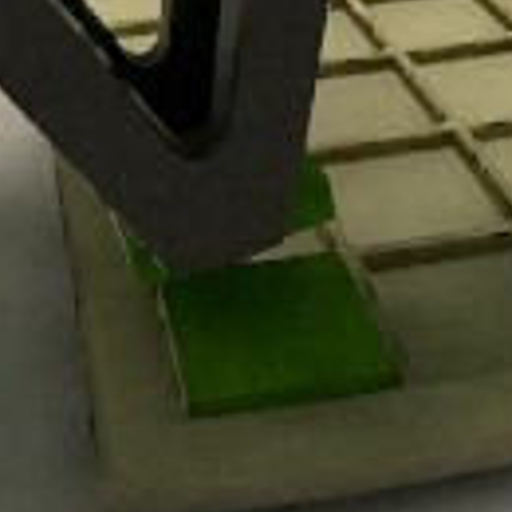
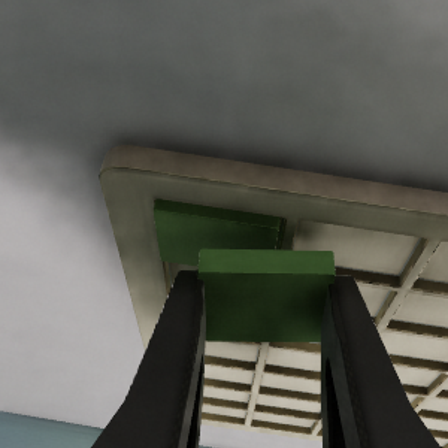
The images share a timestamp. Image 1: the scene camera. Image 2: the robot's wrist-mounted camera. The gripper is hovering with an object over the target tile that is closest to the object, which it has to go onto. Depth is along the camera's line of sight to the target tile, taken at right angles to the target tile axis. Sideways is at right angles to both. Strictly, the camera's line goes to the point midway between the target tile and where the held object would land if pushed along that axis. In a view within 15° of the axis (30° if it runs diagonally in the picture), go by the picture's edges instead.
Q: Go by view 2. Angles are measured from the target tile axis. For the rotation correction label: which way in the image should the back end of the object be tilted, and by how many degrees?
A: Left, 6°

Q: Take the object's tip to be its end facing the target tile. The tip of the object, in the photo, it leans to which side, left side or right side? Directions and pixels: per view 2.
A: left

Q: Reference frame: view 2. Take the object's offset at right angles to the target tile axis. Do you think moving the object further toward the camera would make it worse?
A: Yes

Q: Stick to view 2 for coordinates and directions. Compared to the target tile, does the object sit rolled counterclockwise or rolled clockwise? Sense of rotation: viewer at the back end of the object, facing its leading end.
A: Counterclockwise

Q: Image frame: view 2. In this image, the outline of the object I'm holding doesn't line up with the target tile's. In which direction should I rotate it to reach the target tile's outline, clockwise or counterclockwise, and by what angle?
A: Clockwise, 3°.

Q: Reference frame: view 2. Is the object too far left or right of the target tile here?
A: right

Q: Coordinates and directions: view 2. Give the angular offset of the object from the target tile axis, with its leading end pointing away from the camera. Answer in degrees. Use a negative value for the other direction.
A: 12
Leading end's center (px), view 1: (215, 210)
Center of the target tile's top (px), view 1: (270, 319)
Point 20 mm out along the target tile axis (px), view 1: (276, 176)
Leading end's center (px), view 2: (265, 286)
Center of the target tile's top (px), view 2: (215, 246)
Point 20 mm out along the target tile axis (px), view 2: (197, 338)
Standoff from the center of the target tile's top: 9.2 mm
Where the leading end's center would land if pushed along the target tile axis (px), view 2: (271, 244)
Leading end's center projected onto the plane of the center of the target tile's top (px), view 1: (214, 270)
